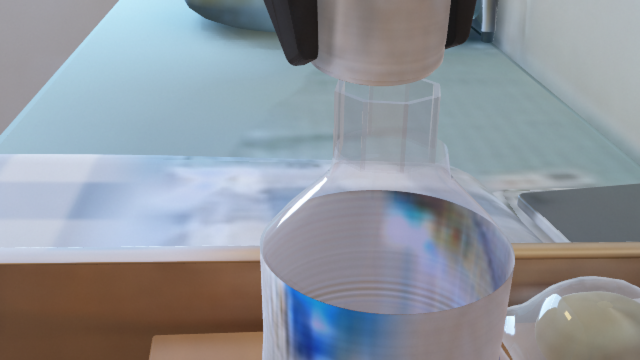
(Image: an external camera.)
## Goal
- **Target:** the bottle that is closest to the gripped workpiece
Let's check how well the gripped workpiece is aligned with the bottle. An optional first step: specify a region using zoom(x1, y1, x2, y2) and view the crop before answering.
zoom(240, 0, 480, 240)
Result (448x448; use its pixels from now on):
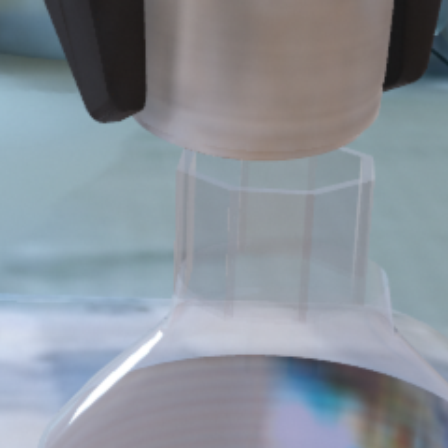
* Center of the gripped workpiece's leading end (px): (246, 111)
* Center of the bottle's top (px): (276, 162)
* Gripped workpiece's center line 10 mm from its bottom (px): (254, 26)
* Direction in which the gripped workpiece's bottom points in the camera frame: [-0.05, 0.83, 0.55]
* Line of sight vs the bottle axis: 73.1°
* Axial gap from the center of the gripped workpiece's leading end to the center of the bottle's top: 6.6 mm
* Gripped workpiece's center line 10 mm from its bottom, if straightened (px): (250, 22)
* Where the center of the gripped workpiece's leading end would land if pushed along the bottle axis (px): (244, 167)
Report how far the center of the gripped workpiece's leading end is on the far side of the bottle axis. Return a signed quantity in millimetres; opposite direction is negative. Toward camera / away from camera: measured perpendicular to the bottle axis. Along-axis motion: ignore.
-2.1
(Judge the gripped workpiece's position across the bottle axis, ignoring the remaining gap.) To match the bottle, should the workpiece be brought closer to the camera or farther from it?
Farther
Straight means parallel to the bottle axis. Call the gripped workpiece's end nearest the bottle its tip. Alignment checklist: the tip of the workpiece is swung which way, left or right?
left
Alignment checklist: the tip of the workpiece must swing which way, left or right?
right
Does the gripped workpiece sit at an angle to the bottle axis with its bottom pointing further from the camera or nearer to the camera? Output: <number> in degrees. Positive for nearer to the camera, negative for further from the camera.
-9.3
